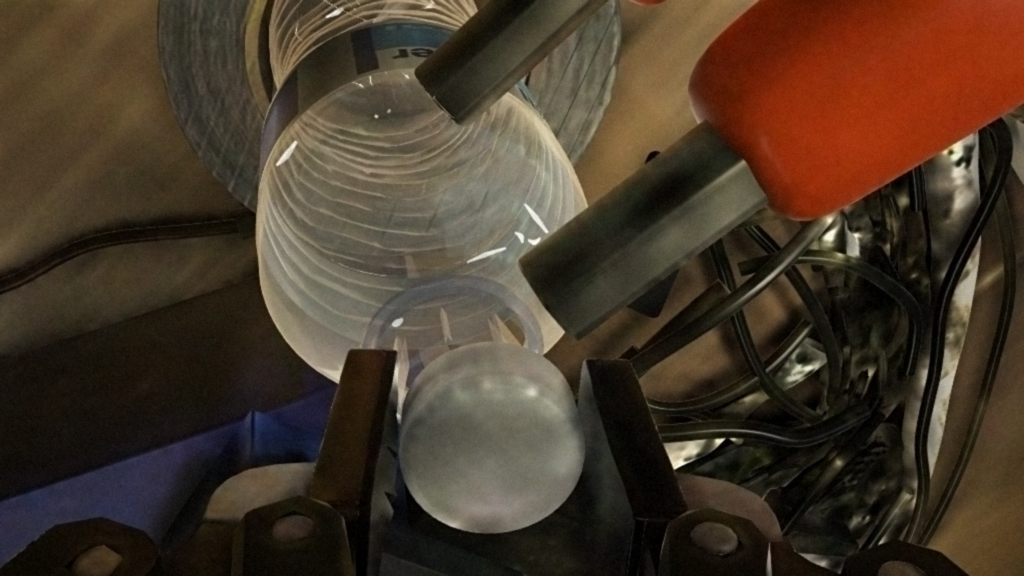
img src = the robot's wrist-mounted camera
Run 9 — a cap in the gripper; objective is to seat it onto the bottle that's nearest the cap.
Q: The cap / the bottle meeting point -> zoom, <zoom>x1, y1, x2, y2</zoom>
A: <zoom>350, 276, 650, 576</zoom>
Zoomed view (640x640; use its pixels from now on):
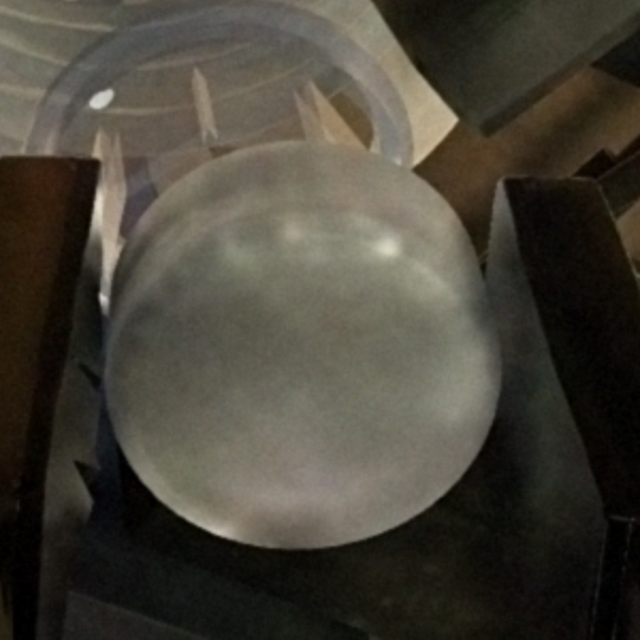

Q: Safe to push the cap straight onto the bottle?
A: Not yet. Swing the cap's tail end 6 degrees right and 7 degrees to the far side, pivoting on its leading end. Shift the cap 3 mm left and 2 mm to the near side. Then push it straight on.
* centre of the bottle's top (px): [236, 249]
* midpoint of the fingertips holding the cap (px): [297, 277]
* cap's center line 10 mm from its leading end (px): [302, 392]
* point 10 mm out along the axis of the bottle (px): [255, 340]
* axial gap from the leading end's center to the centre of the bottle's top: 5 mm
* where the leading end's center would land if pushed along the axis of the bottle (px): [286, 265]
